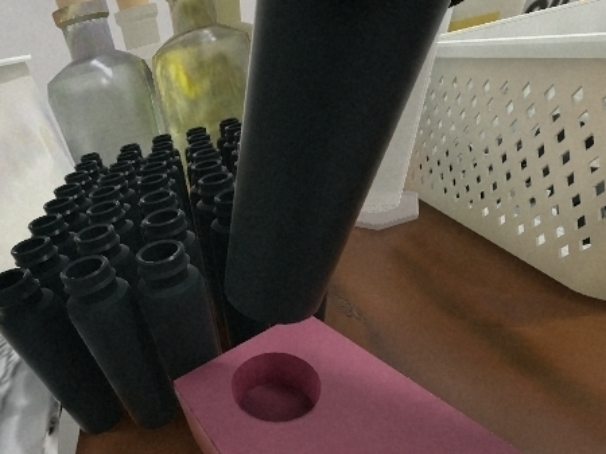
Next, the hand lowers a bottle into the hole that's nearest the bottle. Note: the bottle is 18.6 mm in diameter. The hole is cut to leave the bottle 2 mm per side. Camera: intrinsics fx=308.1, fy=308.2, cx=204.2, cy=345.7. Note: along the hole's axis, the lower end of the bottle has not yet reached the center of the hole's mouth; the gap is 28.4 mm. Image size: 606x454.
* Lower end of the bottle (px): (271, 293)
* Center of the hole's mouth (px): (274, 383)
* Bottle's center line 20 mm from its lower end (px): (298, 187)
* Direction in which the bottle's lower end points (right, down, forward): [-0.04, 0.66, 0.75]
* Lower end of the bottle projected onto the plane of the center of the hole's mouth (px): (274, 384)
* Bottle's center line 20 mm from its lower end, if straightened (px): (266, 185)
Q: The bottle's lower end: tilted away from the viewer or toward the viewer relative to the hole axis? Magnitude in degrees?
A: 3.5° away
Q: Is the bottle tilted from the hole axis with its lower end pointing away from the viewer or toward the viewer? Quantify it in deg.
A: 3.5° away
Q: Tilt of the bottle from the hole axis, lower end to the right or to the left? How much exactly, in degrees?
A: 13.3° left
